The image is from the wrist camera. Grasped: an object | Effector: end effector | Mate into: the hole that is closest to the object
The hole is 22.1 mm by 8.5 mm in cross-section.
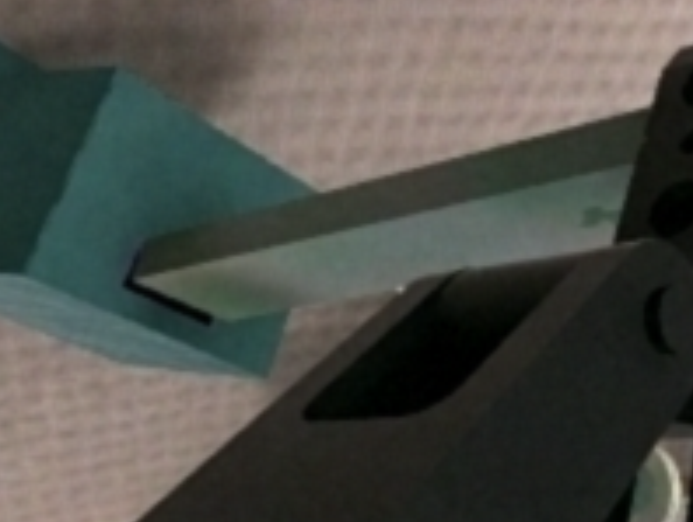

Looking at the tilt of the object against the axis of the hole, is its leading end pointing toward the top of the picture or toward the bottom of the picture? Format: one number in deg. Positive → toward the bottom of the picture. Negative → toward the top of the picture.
9
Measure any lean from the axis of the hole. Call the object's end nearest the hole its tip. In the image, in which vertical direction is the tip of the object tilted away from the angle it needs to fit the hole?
Down
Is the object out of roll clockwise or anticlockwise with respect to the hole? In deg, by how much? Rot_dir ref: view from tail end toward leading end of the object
1° clockwise
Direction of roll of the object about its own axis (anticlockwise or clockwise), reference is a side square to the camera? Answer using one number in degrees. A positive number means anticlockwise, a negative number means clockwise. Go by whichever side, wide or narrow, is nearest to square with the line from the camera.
-31
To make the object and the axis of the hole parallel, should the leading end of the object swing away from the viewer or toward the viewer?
Toward
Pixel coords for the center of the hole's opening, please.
(176, 285)
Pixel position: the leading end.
(187, 280)
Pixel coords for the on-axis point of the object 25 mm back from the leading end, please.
(273, 261)
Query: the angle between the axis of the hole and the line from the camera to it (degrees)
41
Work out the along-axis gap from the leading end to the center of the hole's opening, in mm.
2.5
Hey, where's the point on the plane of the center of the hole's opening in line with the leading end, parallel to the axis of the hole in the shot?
(178, 280)
